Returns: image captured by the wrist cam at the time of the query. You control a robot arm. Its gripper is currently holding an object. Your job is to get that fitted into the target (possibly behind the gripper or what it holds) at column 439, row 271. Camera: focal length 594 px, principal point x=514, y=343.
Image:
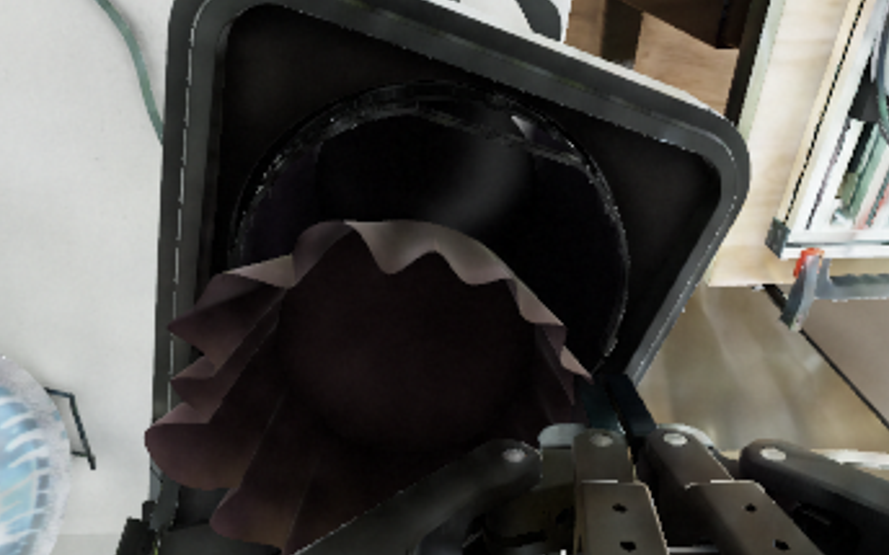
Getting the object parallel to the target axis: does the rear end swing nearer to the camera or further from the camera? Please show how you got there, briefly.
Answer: Leading end at x=409, y=346
50 mm back along its center line: x=400, y=418
If it were straight, that would be at x=410, y=448
The difference has a component of 27.0 px nearer to the camera
At about 2.49 px/mm, that's 27.0 / 2.49 = 10.8 mm
Its rear end leans asin(10.8 / 50) = 12° that way, so its leading end points further from the camera
So: Further
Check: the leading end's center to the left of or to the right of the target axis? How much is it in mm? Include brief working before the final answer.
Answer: Leading end at x=409, y=346, target at x=439, y=271
Gap along the axis ≈ 23.2 mm
Pushed straight in, it lands at x=409, y=310
Its miss has a component of 32.0 px to the left
Scale that way ≈ 2.64 px/mm
Offset = 32.0 / 2.64 = 12.1 mm
So: 12.1 mm left
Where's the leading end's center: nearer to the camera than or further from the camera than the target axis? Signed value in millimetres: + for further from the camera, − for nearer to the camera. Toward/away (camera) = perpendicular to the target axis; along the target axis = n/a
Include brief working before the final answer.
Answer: Leading end at x=409, y=346, target at x=439, y=271
Gap along the axis ≈ 23.2 mm
Pushed straight in, it lands at x=409, y=310
Its miss has a component of 37.9 px further from the camera
Scale that way ≈ 2.24 px/mm
Offset = 37.9 / 2.24 = 16.9 mm
So: 16.9
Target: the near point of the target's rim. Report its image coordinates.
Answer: x=434, y=78
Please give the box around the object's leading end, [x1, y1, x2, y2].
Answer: [276, 220, 534, 452]
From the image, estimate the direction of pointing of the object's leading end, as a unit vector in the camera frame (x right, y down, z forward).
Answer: [-0.11, -0.41, 0.91]
